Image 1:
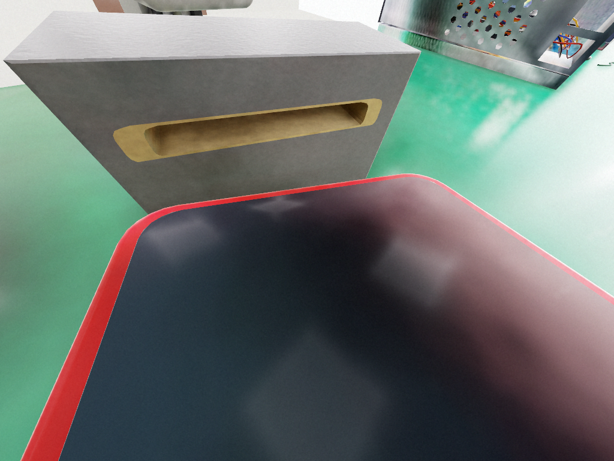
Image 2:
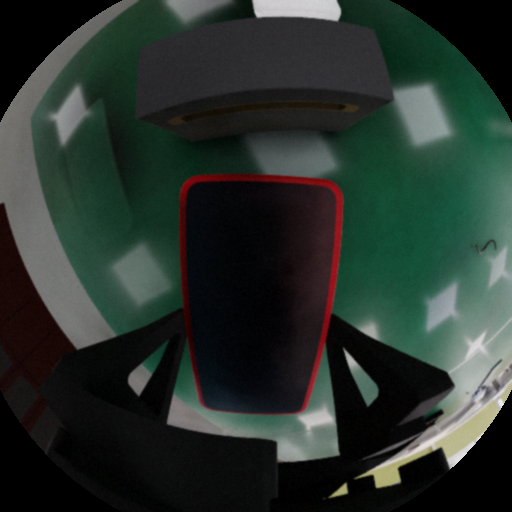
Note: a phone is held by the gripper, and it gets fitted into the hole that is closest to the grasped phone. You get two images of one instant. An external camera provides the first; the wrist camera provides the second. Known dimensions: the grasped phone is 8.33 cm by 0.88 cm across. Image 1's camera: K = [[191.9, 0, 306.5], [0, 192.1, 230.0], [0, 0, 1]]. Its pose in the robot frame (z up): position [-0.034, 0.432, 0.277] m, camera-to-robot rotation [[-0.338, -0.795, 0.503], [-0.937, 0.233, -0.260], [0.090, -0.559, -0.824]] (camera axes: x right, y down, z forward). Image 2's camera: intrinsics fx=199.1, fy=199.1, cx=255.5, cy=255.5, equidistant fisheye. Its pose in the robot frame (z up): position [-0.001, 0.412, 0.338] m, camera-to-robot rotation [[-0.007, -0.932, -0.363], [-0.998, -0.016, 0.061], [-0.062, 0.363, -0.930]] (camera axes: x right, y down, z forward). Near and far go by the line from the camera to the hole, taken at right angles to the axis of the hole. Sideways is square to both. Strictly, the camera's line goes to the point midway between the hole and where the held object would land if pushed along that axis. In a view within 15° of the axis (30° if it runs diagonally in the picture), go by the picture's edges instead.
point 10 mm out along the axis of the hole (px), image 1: (285, 140)
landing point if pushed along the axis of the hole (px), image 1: (267, 131)
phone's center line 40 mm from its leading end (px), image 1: (387, 342)
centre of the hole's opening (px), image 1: (275, 125)
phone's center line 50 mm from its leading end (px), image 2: (258, 273)
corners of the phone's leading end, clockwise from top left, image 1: (153, 204), (412, 169), (402, 191), (169, 230)

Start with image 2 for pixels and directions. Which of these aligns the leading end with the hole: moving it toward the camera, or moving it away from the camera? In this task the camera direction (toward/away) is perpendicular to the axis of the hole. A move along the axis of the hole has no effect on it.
toward
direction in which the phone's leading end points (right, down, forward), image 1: [-0.32, -0.68, 0.66]
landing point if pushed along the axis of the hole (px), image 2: (256, 108)

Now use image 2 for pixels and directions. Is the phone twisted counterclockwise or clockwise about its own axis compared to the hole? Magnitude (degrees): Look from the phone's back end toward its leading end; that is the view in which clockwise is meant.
clockwise, 2.1°

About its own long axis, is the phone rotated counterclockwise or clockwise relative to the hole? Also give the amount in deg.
clockwise, 2.1°

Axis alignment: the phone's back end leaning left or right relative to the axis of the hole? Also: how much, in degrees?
left, 6.0°

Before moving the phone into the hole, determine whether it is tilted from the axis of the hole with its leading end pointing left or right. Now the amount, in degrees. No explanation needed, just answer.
right, 6.0°

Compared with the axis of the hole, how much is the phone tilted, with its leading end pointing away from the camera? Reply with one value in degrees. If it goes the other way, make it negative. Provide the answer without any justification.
10.8

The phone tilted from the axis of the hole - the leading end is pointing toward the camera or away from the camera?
away
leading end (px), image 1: (305, 196)
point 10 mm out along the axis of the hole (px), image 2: (264, 124)
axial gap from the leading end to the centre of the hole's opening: 36 mm
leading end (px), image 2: (262, 175)
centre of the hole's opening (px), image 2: (262, 106)
